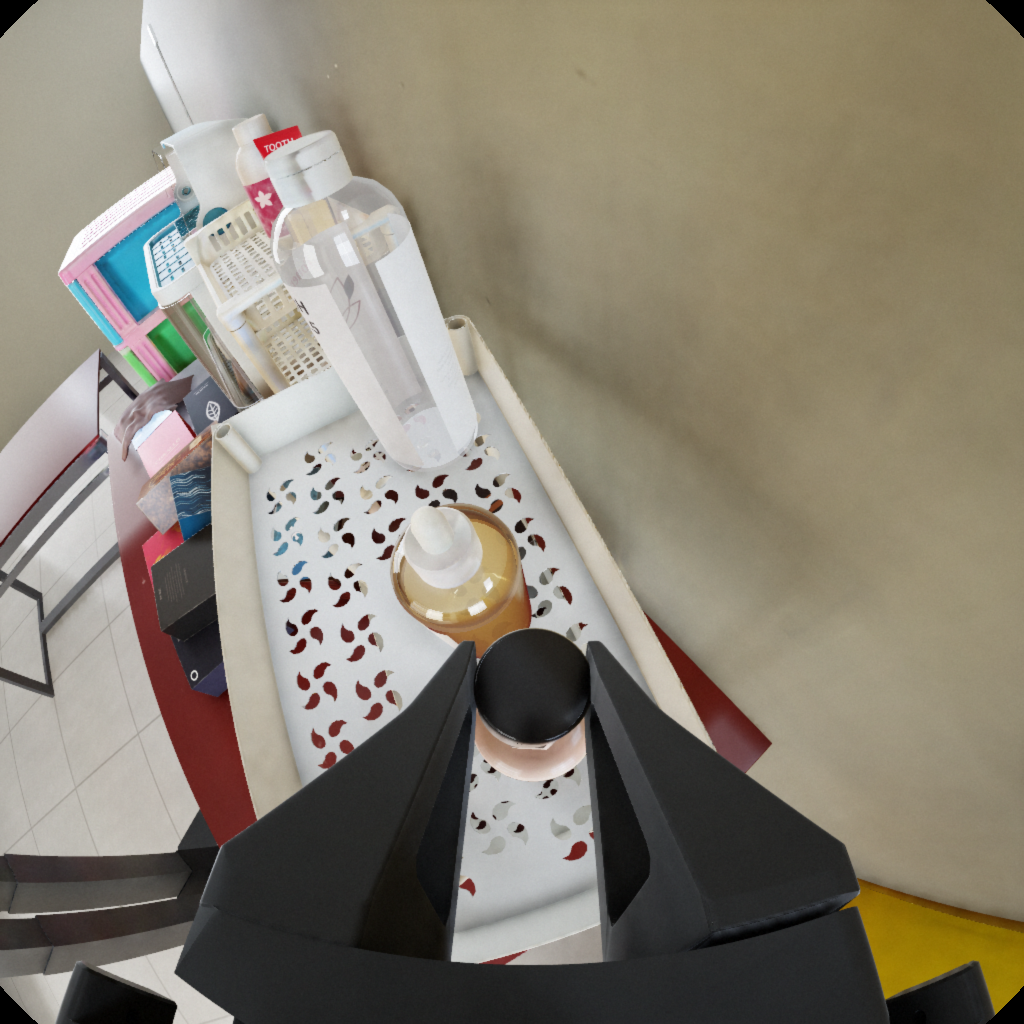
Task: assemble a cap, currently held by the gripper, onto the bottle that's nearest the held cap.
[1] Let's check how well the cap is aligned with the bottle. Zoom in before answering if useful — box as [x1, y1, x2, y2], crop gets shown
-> [460, 640, 610, 790]
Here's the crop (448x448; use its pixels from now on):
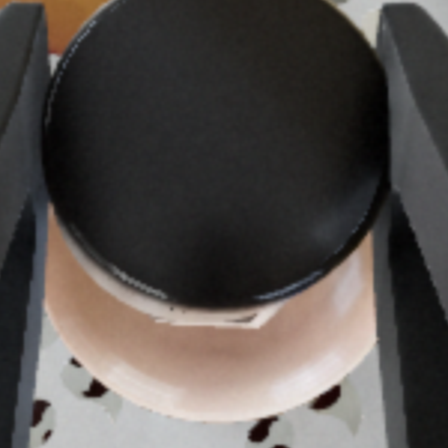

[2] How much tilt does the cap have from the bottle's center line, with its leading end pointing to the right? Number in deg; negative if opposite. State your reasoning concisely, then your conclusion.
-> Leading end at (204, 171)
10 mm back along its center line: (205, 154)
If it were straight, that would be at (192, 156)
The difference has a component of 12.8 px to the right
At about 12.74 px/mm, that's 12.8 / 12.74 = 1.0 mm
Its tail end leans asin(1.0 / 10) = 6° that way, so its leading end points to the left
So: -6

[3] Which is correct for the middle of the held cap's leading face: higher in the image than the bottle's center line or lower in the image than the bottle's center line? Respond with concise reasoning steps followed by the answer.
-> Leading end at (204, 171), bottle at (205, 212)
Gap along the axis ≈ 7.0 mm
Pushed straight on, it lands at (211, 179)
Its miss has a component of 32.3 px toward the top of the picture
Scale that way ≈ 10.86 px/mm
Offset = 32.3 / 10.86 = 3.0 mm
So: higher

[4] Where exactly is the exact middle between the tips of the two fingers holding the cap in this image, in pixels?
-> (211, 61)

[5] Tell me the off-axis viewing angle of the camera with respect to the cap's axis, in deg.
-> 7°

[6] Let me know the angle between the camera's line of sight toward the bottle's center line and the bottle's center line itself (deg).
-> 7°

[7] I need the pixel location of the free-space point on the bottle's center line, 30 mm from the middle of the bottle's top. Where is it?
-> (166, 175)
